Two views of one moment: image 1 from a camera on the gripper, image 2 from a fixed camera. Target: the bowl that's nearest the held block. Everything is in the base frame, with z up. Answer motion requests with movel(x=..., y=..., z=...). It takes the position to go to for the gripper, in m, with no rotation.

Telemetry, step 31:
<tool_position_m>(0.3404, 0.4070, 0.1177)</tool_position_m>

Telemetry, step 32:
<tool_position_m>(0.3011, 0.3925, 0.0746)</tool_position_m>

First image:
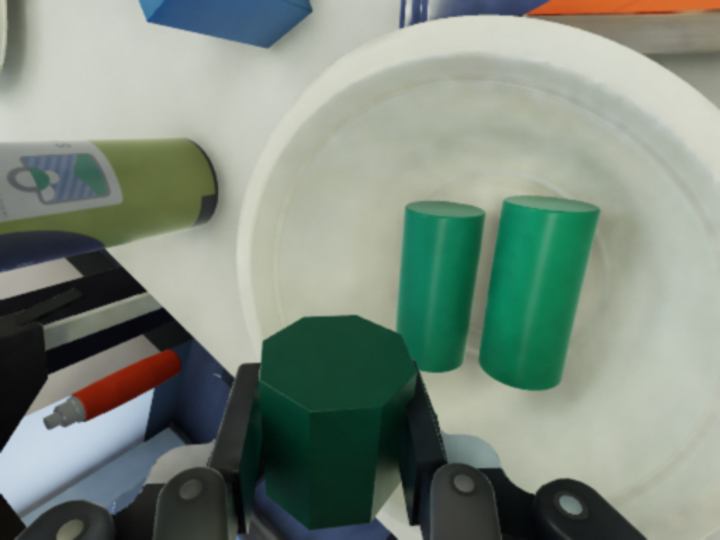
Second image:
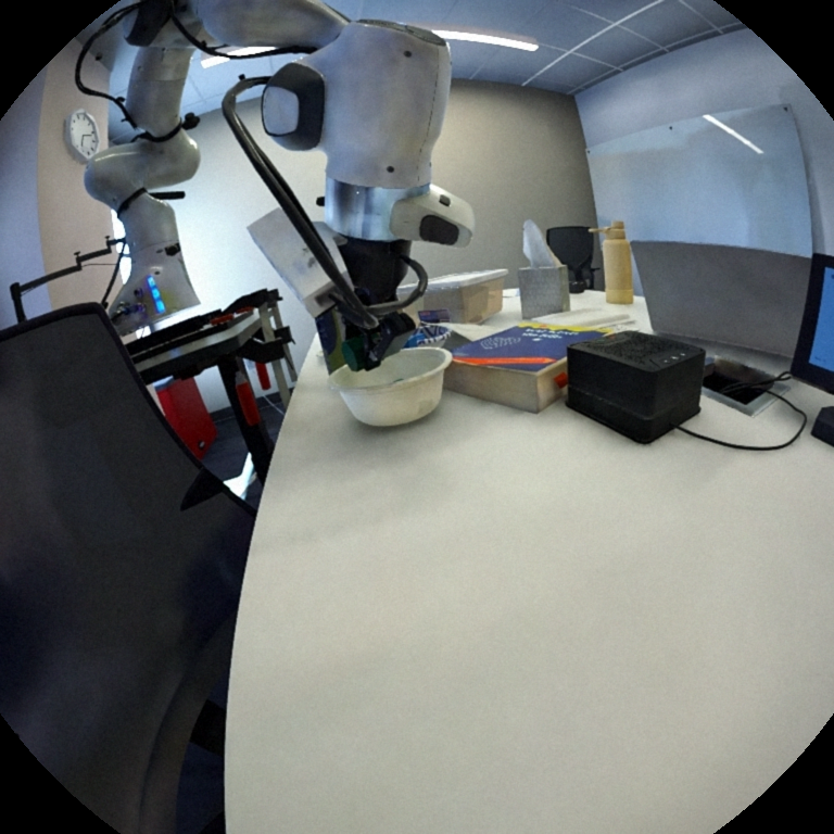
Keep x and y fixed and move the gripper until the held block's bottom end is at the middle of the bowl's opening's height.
movel(x=0.3011, y=0.3925, z=0.0697)
